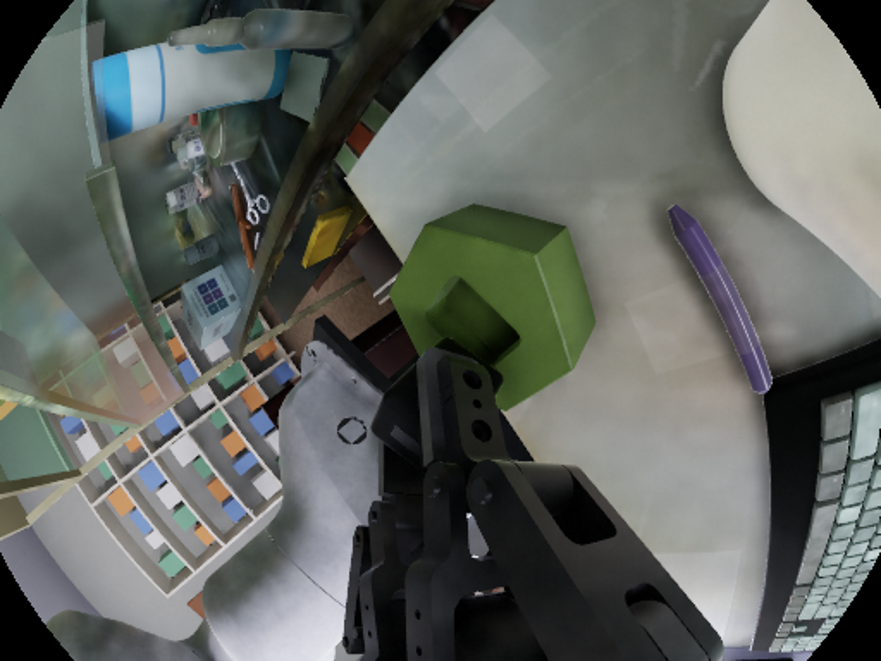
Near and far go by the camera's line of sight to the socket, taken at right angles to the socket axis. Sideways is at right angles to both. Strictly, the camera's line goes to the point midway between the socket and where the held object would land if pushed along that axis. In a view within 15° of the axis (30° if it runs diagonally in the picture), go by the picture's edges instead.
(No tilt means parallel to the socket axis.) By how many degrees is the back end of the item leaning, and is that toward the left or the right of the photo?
3°, toward the right.
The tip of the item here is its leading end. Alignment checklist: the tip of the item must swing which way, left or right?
right
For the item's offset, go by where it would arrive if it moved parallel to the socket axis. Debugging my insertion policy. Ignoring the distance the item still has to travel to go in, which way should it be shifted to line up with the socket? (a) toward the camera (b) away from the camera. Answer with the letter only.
a
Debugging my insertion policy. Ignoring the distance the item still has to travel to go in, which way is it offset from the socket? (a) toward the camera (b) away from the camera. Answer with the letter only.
b
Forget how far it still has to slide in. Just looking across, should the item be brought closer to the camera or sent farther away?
closer
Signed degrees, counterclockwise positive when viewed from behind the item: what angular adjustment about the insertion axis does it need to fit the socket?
-10
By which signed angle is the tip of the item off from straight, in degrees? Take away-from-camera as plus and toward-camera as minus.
+10°
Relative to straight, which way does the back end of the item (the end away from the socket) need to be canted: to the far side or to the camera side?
Far side
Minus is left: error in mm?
11 mm
